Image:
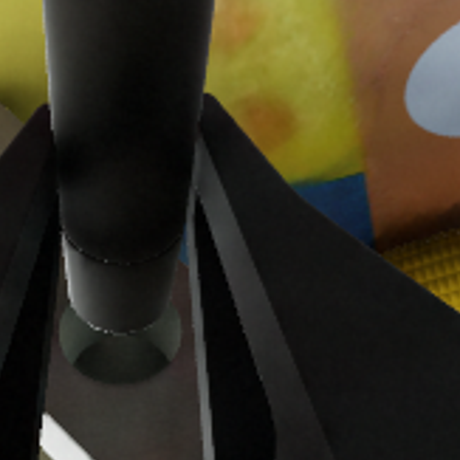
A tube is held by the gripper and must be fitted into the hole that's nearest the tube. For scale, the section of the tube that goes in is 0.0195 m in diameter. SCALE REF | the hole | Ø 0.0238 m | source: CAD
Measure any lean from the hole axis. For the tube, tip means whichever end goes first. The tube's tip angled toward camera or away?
toward
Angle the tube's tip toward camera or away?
away
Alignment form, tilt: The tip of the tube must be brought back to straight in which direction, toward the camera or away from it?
The tip must be brought back 5° away from the camera.
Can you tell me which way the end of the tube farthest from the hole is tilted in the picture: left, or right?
Right
